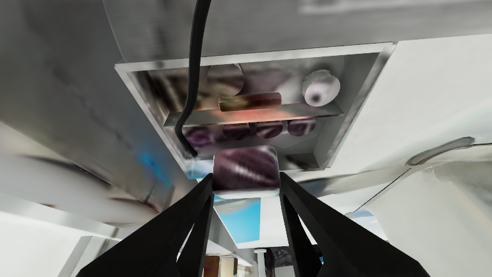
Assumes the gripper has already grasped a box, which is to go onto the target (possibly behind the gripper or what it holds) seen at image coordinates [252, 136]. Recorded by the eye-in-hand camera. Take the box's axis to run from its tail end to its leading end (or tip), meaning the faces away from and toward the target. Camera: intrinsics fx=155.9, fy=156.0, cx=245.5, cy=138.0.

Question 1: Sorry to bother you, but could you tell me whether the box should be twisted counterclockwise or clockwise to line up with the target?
Clockwise

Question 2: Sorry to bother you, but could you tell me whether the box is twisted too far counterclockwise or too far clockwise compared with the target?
Counterclockwise

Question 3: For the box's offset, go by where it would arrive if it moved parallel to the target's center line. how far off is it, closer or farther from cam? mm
farther, 4 mm

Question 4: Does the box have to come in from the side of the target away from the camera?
Yes

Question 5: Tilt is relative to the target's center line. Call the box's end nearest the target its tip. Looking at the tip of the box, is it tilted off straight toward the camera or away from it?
Toward

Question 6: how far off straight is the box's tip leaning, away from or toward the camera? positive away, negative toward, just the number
-13°

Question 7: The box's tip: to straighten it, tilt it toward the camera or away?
Away, by 13°.

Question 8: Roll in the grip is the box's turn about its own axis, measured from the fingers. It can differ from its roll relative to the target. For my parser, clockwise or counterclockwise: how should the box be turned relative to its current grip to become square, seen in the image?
clockwise

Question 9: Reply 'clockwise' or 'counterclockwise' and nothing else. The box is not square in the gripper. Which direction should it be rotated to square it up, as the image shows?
clockwise

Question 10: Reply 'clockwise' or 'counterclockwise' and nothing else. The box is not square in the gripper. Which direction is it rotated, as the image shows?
counterclockwise

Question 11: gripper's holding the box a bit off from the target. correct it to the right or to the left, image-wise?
to the right
